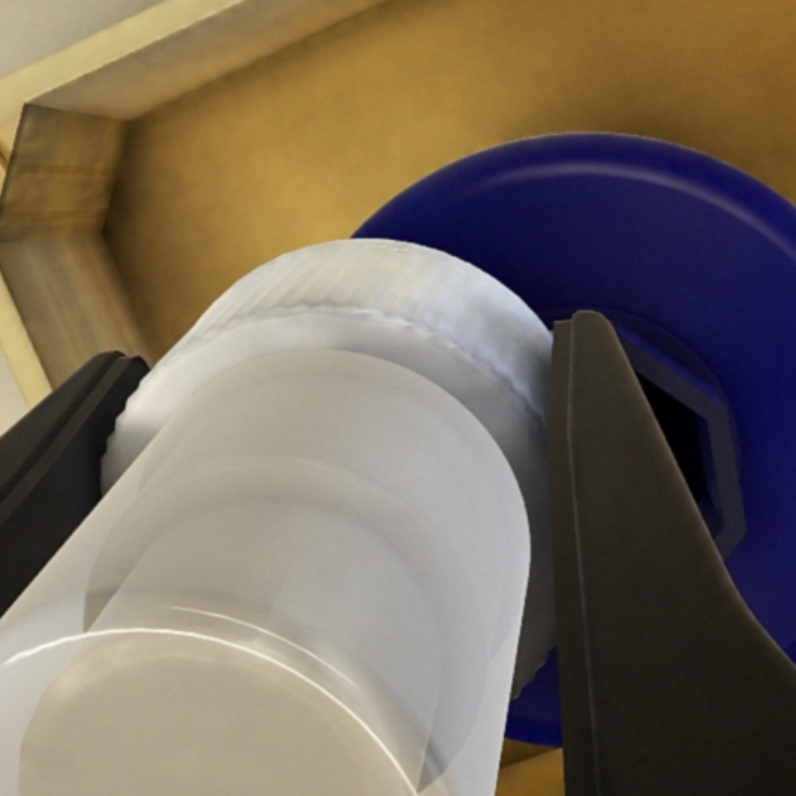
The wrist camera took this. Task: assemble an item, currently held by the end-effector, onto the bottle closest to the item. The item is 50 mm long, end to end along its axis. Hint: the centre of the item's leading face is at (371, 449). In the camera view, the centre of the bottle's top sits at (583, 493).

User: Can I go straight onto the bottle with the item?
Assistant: Not yet. Swing the item's back end 2 degrees right and 9 degrees up in the image, pivoting on its leading end. Move the item 13.7 mm right and 4.1 mm down in the image. Then push it straight on.

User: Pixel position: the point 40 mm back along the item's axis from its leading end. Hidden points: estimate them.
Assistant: (236, 741)

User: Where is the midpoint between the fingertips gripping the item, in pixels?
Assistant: (340, 371)

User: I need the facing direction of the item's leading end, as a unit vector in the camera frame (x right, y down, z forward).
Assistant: [0.22, -0.26, 0.94]

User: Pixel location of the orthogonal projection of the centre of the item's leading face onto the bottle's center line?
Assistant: (586, 519)
